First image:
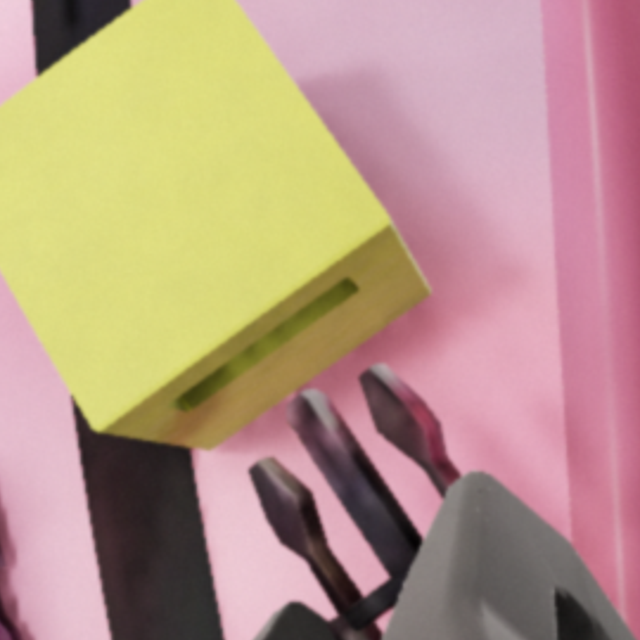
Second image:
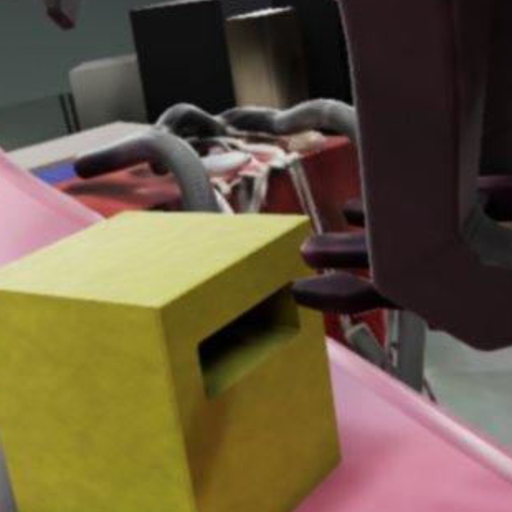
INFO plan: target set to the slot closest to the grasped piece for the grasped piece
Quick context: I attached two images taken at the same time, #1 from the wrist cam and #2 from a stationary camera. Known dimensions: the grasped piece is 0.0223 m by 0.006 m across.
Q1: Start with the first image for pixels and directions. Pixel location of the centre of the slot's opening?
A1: (264, 346)
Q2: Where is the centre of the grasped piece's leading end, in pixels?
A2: (300, 397)
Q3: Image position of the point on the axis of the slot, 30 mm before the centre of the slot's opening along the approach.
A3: (414, 566)
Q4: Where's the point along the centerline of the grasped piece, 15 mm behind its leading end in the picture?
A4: (381, 520)
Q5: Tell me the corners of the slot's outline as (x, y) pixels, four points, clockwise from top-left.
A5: (165, 406), (347, 275), (360, 289), (188, 412)
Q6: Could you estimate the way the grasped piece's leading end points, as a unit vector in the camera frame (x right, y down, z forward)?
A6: [-0.56, -0.79, 0.24]
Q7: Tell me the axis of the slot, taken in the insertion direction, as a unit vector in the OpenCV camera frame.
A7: [-0.58, -0.80, 0.18]
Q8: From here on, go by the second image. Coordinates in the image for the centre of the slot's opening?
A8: (252, 338)
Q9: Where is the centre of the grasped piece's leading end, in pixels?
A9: (307, 251)
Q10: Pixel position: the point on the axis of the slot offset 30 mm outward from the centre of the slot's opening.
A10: (459, 365)
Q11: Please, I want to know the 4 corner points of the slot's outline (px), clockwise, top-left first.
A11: (196, 344), (293, 279), (301, 332), (206, 404)
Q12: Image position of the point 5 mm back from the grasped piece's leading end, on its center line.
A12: (340, 251)
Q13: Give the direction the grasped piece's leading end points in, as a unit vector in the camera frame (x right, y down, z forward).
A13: [-0.74, 0.00, 0.68]
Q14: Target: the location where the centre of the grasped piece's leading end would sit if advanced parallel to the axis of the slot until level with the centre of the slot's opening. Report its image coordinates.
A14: (246, 248)
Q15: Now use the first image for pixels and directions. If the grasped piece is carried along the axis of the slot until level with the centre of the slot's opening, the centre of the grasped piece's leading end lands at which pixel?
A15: (249, 320)
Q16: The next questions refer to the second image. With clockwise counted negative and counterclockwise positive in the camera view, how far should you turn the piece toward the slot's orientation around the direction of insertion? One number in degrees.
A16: -20.5°
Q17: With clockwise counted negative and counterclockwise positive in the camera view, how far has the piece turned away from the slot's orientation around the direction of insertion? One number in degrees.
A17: +20.5°
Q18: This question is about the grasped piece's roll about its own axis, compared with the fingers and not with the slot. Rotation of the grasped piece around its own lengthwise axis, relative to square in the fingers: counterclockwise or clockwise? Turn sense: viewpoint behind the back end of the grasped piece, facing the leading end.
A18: Counterclockwise
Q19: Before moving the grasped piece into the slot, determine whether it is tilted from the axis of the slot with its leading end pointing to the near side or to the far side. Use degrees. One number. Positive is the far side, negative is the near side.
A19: 1.9
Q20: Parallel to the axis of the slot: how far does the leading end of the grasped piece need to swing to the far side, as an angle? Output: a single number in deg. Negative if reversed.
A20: -1.9
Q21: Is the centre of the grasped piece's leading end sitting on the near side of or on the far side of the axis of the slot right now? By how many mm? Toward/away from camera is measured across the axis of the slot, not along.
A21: Near side, 3.6 mm
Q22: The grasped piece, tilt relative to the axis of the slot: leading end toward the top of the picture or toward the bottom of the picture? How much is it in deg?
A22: Down, 3.0°
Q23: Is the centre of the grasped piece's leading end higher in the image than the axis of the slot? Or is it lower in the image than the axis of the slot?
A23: Higher
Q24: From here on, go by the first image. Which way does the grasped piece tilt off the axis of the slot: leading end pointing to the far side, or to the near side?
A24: Far side
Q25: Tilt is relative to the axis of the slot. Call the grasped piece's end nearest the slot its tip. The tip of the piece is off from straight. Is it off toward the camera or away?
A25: away
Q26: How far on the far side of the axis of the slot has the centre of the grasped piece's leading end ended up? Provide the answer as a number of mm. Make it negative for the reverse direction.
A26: -13.1
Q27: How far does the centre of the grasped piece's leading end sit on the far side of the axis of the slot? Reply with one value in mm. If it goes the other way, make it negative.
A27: -13.1
